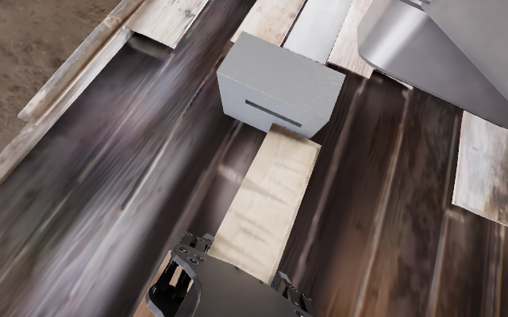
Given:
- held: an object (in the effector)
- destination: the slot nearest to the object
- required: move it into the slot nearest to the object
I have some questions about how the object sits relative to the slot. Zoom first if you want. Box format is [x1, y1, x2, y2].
[170, 50, 430, 310]
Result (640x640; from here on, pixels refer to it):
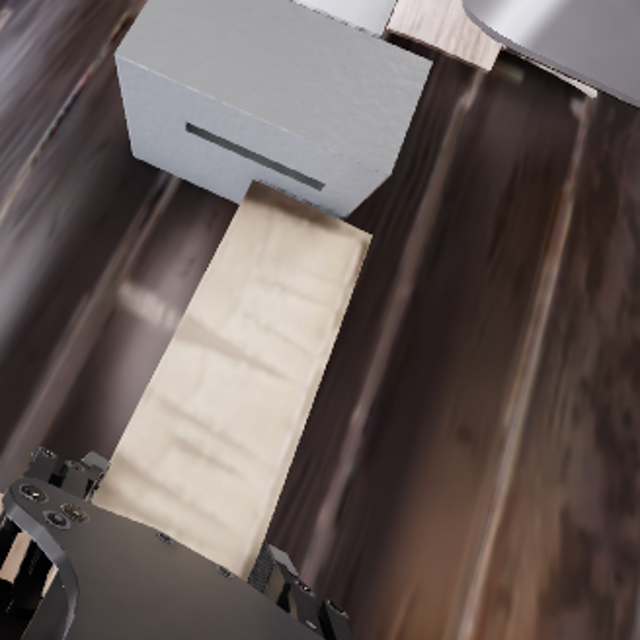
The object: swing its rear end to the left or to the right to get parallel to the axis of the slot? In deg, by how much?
Right, 1 degree
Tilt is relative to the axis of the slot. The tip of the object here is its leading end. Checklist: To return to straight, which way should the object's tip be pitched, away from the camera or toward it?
The tip should be pitched 6° toward the camera.
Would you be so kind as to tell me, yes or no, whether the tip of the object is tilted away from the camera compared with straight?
Yes
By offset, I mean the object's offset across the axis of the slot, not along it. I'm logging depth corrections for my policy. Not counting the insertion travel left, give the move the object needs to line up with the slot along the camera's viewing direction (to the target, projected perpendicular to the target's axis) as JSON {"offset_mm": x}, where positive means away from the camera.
{"offset_mm": -19.2}
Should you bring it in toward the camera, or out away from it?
In toward the camera
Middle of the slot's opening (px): [254, 156]
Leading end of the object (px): [311, 208]
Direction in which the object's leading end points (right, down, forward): [0.42, -0.83, 0.36]
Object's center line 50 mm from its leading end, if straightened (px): [273, 298]
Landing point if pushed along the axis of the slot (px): [313, 204]
